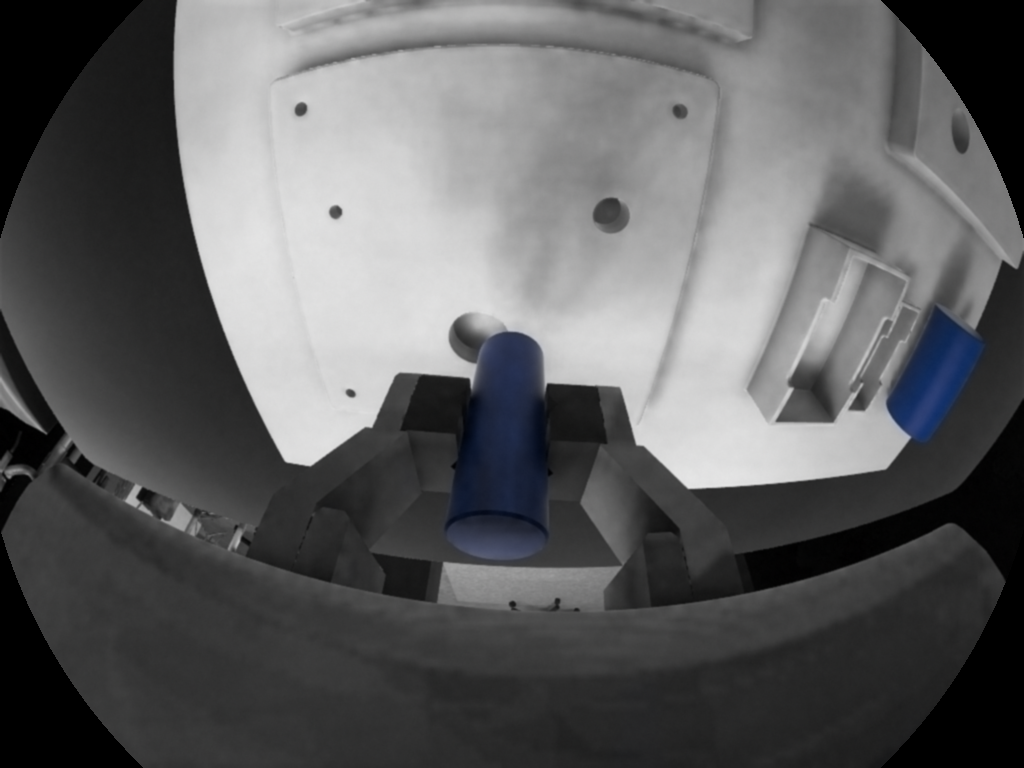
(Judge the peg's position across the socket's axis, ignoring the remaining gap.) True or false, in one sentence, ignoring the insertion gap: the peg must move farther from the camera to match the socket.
True, it must move farther from the camera.

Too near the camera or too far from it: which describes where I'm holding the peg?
Too near the camera.

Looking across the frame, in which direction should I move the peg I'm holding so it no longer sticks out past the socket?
To the left.

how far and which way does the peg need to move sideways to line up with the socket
9.2 mm left

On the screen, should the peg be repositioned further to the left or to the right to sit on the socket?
It should be repositioned further to the left.
